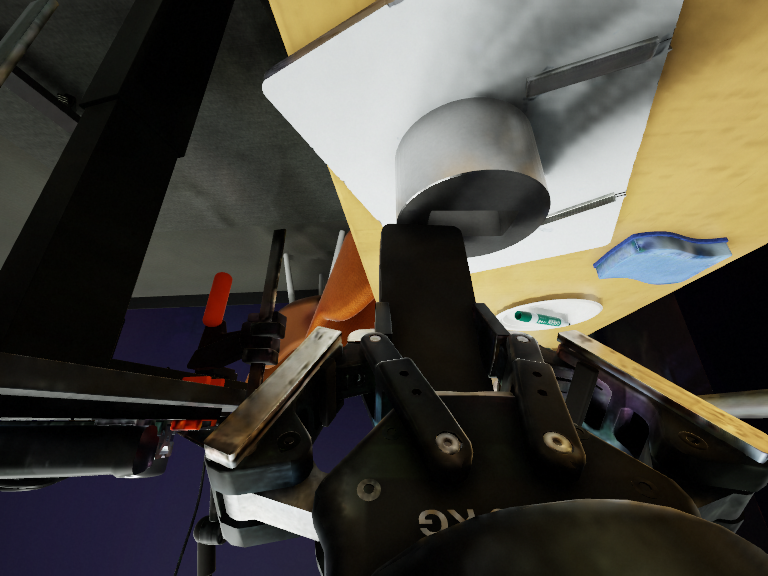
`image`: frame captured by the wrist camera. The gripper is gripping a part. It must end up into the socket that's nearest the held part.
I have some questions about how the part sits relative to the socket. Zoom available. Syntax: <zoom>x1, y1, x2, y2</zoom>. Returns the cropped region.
<zoom>260, 190, 560, 490</zoom>
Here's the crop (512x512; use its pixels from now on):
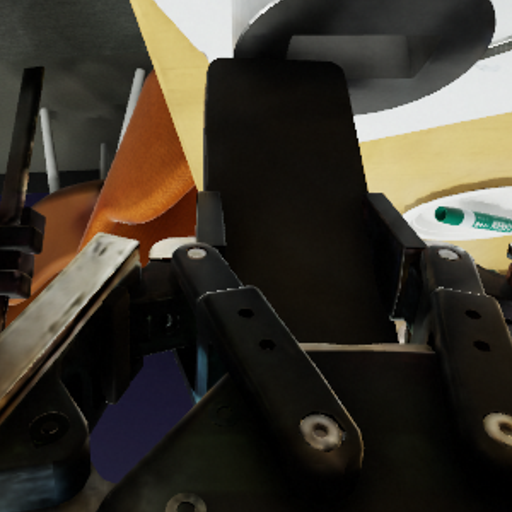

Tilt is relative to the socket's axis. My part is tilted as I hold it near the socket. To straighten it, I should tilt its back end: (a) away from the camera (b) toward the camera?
a

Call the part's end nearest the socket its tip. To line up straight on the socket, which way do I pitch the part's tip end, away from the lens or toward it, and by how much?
Toward the lens, 10.9°

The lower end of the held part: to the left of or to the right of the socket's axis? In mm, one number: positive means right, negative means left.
-33.9

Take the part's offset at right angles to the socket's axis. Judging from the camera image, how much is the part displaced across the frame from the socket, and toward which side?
33.9 mm toward the left

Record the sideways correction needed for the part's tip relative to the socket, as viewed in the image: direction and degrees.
Right, 2.6°

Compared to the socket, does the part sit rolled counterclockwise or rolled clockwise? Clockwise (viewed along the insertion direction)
clockwise

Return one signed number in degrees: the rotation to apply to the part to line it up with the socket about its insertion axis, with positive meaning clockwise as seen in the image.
-3.5

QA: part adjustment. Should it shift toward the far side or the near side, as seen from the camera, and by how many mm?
Near side, 3.4 mm
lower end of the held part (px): (270, 81)
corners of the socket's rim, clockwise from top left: (290, 35), (444, 34), (416, 78), (281, 79)
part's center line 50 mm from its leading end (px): (280, 188)
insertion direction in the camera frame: [0.00, -0.92, 0.39]
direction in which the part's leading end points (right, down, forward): [-0.01, -0.83, 0.56]
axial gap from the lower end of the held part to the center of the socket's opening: 3.3 mm
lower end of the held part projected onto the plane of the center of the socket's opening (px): (269, 74)
